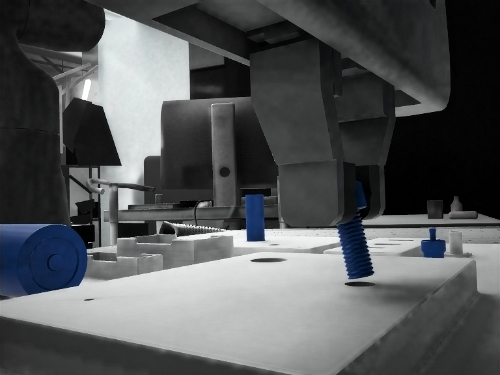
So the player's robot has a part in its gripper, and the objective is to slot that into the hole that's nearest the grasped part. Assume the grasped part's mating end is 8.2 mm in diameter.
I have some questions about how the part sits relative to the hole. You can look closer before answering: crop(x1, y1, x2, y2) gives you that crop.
crop(320, 190, 420, 290)
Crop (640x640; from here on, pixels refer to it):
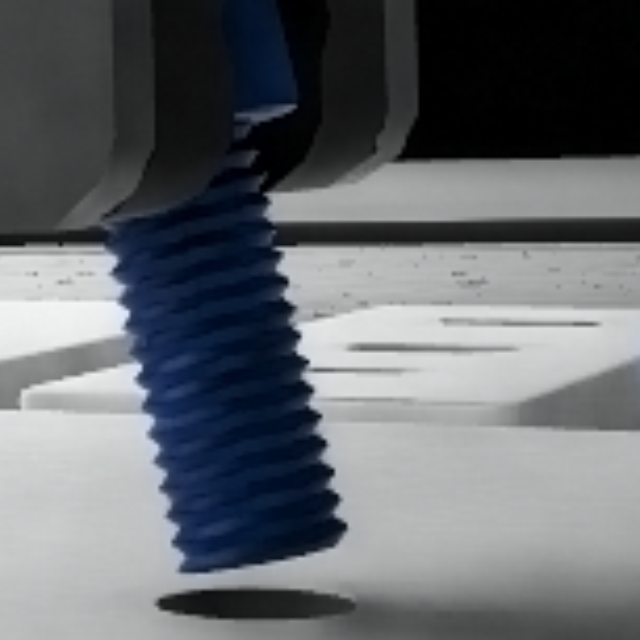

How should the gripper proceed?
Swing the part's upper end 10.7 degrees right and 4.2 degrees to the near side, pivoting on its bottom. Then push it straight in.

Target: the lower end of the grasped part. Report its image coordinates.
[264, 557]

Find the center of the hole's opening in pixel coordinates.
[255, 602]

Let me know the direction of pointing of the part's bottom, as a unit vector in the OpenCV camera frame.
[0.19, 0.97, -0.15]

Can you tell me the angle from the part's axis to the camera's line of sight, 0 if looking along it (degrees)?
85.4

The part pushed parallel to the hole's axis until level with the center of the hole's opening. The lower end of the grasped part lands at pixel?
[265, 602]

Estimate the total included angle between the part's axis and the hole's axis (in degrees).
11.4

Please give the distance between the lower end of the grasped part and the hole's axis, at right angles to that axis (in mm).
0.5
